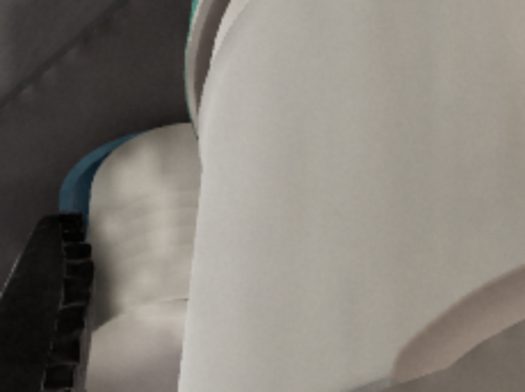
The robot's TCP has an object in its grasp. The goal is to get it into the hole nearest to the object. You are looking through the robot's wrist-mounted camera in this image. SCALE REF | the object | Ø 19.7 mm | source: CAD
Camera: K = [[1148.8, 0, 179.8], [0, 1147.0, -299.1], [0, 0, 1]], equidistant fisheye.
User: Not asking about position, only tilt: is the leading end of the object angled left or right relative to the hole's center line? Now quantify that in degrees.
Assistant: 1° left

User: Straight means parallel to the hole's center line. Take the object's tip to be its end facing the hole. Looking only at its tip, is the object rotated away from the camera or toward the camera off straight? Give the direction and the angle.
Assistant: Away from the camera, 8°

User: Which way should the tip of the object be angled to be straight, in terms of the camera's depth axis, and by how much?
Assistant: Toward the camera, 8°

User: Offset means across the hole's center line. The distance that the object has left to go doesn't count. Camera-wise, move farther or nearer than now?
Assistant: Farther

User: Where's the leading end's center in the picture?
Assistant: (197, 198)

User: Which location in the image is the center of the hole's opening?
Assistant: (192, 210)

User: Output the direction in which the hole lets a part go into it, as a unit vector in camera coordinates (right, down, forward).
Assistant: [0.01, -0.47, 0.88]

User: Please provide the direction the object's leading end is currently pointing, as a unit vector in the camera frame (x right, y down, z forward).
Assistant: [0.00, -0.35, 0.94]

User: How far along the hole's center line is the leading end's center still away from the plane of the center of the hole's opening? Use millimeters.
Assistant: 2 mm

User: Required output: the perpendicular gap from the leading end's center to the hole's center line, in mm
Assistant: 5
